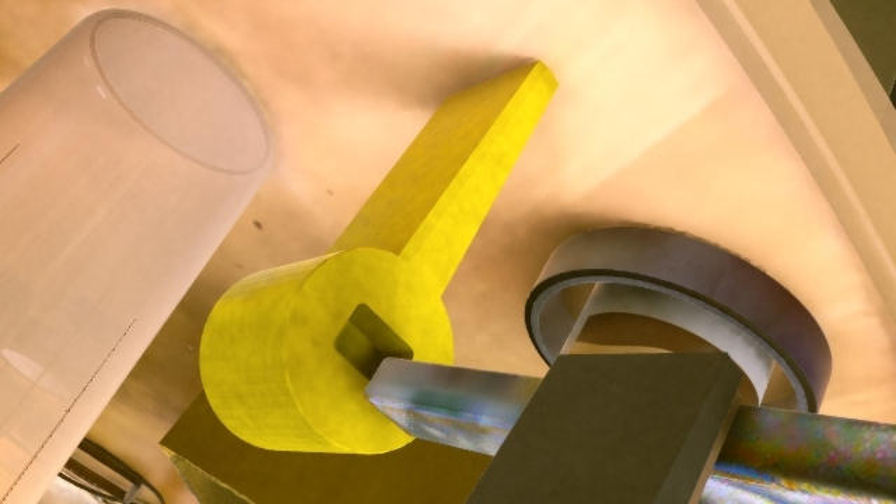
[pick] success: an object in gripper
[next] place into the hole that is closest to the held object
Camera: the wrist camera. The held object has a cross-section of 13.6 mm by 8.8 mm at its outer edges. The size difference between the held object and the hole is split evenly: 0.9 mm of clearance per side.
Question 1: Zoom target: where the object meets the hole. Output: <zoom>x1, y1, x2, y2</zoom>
<zoom>260, 164, 600, 504</zoom>
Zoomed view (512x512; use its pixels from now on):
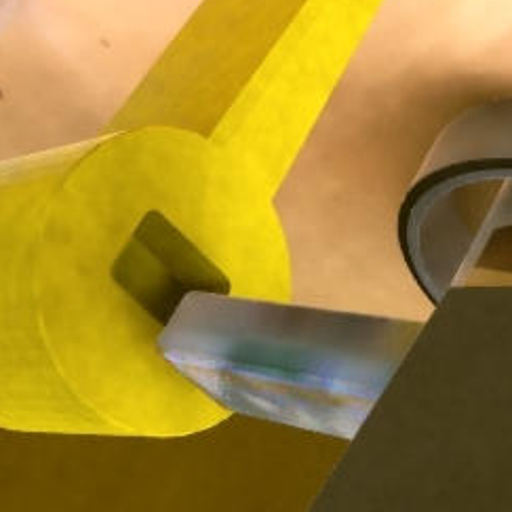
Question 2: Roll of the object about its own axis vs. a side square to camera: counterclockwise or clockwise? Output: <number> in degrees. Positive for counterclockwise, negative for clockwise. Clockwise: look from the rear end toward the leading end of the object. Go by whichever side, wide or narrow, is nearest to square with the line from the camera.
-24
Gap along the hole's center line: 5.4 mm
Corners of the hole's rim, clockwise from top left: [151, 204], [234, 284], [192, 353], [105, 273]
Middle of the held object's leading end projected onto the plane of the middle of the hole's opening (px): [179, 350]
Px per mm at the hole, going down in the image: 8.4
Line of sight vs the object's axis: 34°
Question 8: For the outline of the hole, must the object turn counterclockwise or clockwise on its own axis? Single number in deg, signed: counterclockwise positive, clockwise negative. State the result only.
-4
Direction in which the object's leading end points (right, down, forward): [-0.60, 0.01, 0.80]
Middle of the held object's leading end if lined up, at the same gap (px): [198, 276]
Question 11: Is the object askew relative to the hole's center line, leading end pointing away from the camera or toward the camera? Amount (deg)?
Away, 2°
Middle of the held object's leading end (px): [205, 349]
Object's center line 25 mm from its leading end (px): [339, 375]
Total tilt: 7°
